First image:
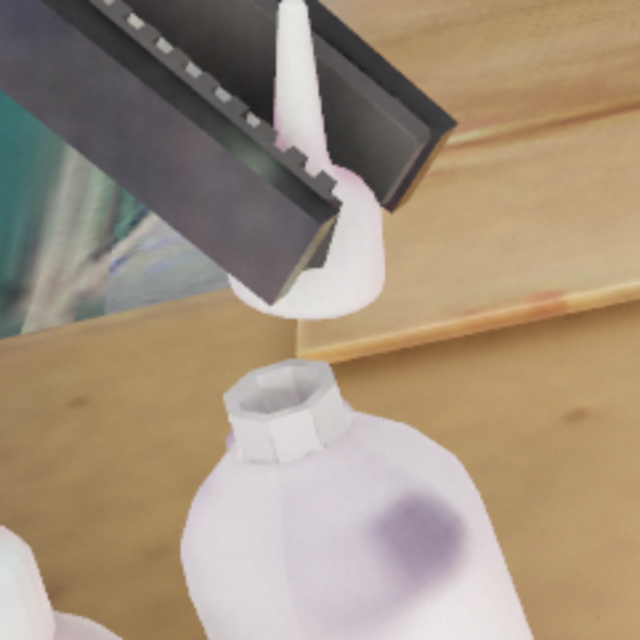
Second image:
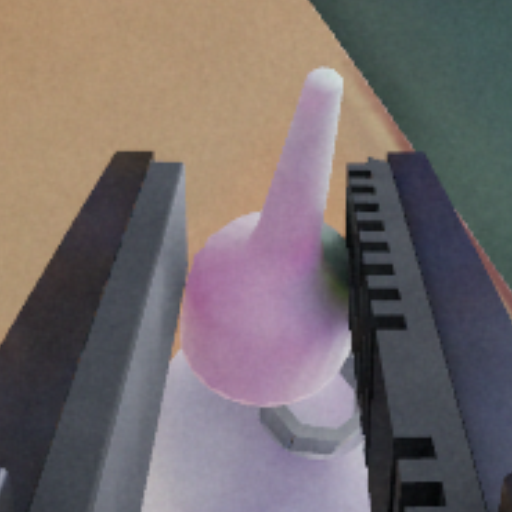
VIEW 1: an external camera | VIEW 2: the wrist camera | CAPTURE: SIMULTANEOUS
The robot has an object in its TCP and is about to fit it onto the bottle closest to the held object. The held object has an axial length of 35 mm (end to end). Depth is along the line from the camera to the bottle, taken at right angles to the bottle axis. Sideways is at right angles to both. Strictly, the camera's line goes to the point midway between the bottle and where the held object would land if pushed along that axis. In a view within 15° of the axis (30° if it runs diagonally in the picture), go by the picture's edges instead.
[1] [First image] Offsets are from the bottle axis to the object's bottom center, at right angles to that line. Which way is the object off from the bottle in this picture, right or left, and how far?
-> Right, 5.9 mm
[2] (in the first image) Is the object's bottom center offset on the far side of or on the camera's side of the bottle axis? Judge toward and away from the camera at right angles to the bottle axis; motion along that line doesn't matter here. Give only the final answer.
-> far side
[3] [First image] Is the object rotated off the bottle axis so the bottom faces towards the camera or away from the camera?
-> away
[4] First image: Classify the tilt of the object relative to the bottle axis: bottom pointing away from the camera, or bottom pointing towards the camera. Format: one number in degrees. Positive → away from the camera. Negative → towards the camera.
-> 9
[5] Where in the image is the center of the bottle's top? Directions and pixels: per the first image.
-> (279, 388)
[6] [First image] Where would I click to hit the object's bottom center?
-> (307, 283)
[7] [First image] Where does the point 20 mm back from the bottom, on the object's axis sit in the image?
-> (301, 124)
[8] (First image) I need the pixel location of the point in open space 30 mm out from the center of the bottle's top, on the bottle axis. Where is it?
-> (207, 140)
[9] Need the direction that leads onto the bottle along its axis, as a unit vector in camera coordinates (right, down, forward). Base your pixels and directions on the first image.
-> [0.24, 0.87, 0.43]
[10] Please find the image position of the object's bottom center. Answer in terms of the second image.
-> (262, 339)
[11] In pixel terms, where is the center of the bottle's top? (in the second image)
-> (322, 385)
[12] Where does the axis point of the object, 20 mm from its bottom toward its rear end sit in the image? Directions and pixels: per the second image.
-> (290, 206)
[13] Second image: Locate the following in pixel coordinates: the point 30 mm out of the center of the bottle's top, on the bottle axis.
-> (382, 275)
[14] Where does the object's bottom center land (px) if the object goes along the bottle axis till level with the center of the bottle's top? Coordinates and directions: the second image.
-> (253, 366)
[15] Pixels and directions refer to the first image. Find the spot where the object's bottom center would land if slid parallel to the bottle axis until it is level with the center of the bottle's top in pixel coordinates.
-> (327, 353)
